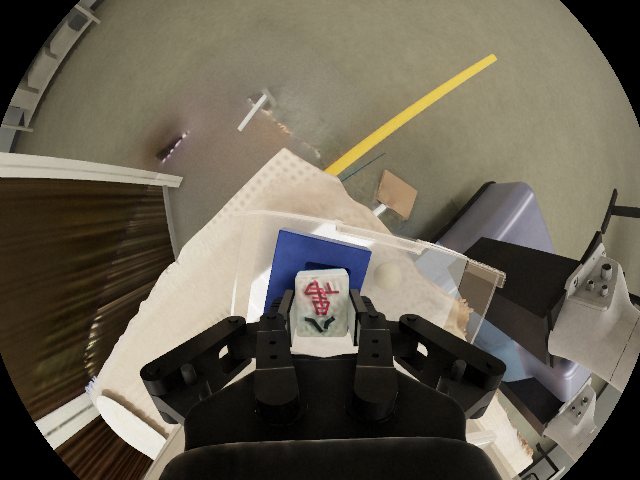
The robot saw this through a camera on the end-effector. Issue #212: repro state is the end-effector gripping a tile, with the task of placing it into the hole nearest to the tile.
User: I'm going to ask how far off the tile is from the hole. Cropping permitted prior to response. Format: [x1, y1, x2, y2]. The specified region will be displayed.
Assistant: [260, 240, 370, 350]
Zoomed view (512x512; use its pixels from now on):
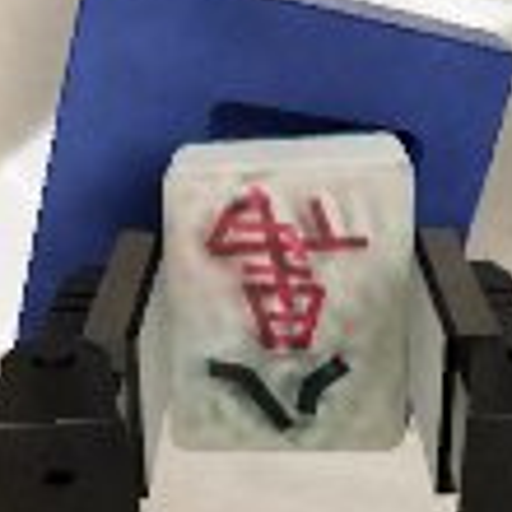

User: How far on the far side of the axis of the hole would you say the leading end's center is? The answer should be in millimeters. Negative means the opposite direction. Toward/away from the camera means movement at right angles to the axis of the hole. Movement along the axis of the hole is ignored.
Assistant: 0.0

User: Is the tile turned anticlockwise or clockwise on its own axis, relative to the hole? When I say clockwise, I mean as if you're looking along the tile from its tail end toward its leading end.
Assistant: Anticlockwise

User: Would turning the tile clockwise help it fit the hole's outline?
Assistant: Yes.

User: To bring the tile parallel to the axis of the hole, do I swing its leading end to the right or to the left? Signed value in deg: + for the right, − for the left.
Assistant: 0

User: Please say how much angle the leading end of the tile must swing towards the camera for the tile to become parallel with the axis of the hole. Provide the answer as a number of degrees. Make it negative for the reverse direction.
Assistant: 3

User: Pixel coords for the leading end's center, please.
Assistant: (286, 270)

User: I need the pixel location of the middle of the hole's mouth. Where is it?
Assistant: (288, 242)

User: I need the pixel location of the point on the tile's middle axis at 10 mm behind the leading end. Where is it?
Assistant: (287, 293)

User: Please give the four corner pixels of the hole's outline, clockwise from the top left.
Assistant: (215, 88), (427, 137), (355, 381), (156, 339)

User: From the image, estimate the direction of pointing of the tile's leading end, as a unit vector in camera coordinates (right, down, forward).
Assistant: [0.00, -0.09, 1.00]

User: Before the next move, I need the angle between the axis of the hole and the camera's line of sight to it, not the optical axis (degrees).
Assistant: 21

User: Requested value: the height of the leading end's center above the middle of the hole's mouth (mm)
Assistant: 12.2

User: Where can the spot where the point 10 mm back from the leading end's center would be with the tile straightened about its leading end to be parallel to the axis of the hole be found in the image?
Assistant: (287, 296)

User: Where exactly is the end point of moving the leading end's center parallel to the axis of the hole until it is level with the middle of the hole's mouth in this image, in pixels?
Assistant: (286, 242)

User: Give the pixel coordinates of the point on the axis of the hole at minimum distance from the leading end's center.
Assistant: (289, 270)
